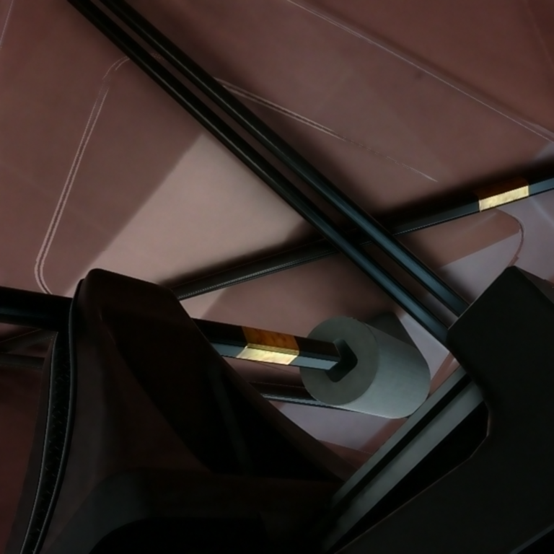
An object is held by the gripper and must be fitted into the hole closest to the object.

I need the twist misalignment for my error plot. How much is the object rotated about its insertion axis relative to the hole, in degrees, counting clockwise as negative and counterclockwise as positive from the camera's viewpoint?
-9°
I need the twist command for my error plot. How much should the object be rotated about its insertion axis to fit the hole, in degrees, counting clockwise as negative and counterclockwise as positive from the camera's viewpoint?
9°
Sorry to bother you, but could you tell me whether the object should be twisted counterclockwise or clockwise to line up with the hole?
Counterclockwise
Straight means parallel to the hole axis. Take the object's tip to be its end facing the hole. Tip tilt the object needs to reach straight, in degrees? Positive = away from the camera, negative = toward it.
+12°
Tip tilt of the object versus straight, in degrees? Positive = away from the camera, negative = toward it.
-12°
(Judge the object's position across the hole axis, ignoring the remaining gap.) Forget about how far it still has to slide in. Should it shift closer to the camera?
No
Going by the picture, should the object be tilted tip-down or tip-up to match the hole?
tip-down
